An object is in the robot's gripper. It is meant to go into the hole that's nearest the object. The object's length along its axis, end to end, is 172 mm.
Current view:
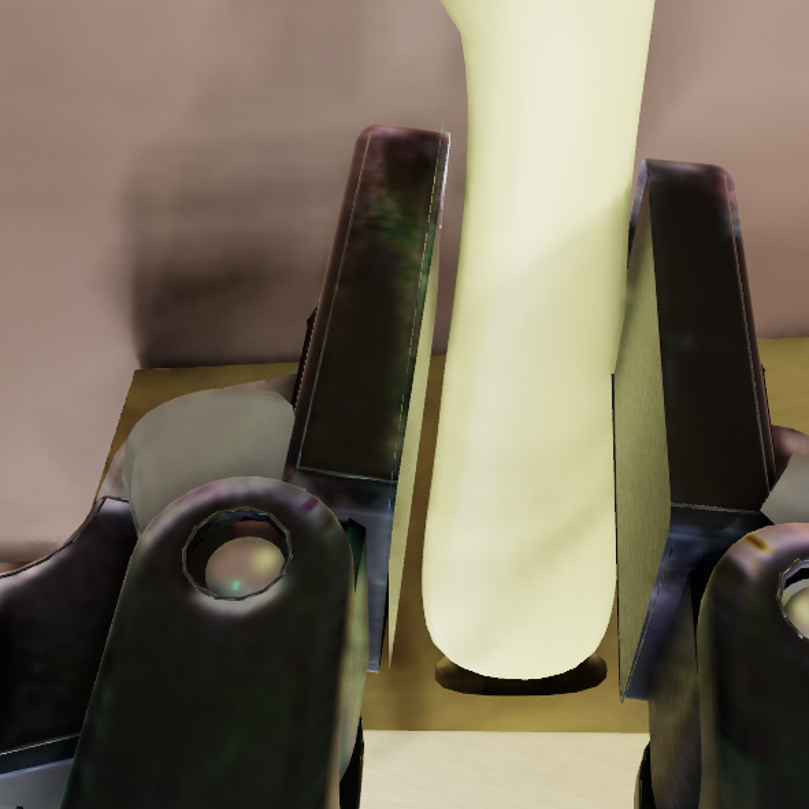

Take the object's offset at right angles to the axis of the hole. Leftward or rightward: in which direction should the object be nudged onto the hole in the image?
Rightward
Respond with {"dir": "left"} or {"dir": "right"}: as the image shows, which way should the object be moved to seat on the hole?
{"dir": "right"}
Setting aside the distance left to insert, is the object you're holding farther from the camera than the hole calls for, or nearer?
Nearer
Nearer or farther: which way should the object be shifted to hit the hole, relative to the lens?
Farther
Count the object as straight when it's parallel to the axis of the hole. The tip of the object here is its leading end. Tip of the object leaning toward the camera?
Yes
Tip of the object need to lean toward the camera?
No
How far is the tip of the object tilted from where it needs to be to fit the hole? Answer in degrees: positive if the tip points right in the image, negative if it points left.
-10°
